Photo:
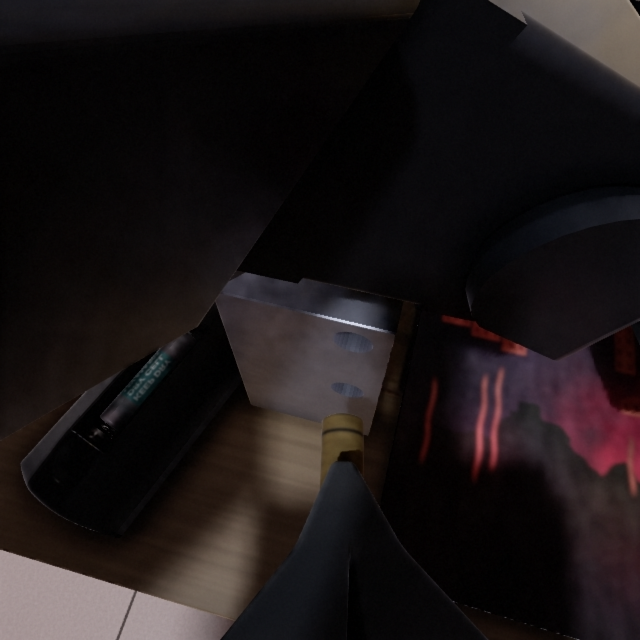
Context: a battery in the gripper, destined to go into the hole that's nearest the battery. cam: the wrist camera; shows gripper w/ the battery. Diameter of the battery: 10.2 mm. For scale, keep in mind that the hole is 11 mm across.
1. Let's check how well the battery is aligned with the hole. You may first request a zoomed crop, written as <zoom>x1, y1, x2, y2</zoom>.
<zoom>250, 300, 450, 500</zoom>
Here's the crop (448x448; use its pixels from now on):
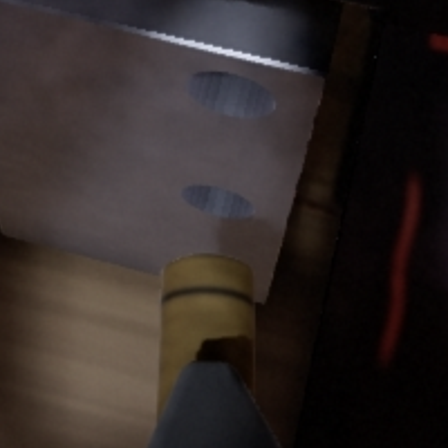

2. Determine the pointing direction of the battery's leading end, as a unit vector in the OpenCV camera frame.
[0.03, -0.84, 0.54]

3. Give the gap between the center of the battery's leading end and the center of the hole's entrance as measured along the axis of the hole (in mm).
20.0

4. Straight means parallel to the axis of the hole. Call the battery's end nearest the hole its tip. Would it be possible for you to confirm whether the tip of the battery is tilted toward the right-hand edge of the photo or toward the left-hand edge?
It is tilted toward the left-hand edge.

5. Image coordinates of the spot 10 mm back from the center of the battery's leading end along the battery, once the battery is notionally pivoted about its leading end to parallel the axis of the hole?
(184, 347)

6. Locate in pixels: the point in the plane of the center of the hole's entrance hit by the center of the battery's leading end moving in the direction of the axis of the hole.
(248, 104)

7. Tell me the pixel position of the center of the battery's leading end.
(207, 260)

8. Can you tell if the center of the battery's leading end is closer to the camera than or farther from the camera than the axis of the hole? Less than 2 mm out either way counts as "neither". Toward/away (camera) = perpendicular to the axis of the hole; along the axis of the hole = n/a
neither

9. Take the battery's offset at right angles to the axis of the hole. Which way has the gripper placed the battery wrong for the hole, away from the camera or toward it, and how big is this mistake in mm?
Away from the camera, 1.0 mm.

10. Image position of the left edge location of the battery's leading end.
(162, 257)

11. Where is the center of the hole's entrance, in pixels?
(230, 95)

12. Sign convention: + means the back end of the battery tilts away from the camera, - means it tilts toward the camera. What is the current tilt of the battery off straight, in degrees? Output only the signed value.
-4.8

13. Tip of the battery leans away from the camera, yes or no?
Yes

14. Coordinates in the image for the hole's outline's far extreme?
(225, 114)

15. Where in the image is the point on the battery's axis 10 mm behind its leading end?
(206, 348)

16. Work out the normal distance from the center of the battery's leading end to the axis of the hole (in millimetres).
2.6
